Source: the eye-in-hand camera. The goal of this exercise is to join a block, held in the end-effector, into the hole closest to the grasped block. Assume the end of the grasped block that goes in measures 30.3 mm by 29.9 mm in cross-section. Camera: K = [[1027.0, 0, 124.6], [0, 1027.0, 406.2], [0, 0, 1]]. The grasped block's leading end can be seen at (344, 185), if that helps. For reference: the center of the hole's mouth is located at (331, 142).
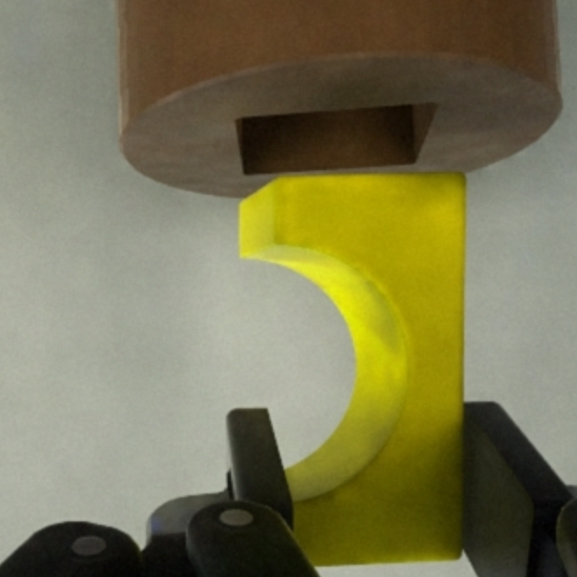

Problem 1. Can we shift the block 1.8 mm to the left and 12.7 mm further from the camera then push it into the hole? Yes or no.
No. Tilt the block's tail end 8° nearer to the camera, pivoting on its leading end. Turn it 13° anticlockwise, as seen from its tail end. Then make that move, and guide it straight in.
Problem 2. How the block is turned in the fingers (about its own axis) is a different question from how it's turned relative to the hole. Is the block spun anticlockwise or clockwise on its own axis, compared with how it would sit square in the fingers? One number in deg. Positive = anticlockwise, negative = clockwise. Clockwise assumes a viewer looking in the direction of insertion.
-7
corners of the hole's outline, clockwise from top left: (234, 117), (440, 101), (415, 164), (242, 176)
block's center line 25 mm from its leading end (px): (345, 338)
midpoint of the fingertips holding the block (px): (355, 454)
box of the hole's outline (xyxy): [234, 101, 440, 176]
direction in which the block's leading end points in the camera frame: [-0.03, -1.00, -0.08]
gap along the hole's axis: 11.4 mm
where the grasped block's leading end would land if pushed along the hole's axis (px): (341, 117)
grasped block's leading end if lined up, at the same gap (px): (334, 206)
